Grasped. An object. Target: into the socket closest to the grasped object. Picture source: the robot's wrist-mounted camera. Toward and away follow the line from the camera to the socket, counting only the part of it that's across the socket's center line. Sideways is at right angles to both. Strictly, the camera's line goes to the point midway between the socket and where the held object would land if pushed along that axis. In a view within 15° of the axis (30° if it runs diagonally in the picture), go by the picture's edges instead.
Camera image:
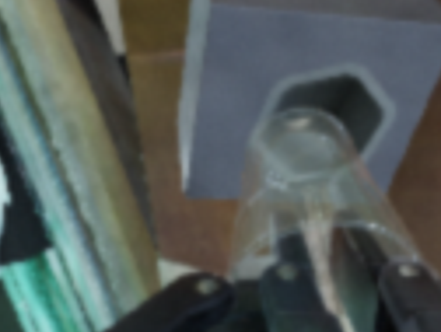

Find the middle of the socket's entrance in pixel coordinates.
[322, 127]
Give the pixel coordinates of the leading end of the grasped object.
[297, 148]
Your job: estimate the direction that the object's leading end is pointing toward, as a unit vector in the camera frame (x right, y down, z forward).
[-0.01, -0.70, 0.71]
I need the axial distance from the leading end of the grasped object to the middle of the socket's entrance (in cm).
1.6 cm
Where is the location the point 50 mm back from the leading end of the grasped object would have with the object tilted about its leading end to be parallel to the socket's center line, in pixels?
[332, 254]
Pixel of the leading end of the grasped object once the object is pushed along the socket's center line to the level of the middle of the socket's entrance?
[288, 121]
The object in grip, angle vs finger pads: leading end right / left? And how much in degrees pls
0°
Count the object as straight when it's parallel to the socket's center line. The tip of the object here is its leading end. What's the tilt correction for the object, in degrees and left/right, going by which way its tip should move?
5° left
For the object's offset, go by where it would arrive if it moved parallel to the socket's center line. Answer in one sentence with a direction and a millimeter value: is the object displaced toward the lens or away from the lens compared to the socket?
It is displaced 8 mm toward the lens.
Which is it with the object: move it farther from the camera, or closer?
Move it farther from the camera, 8 mm.
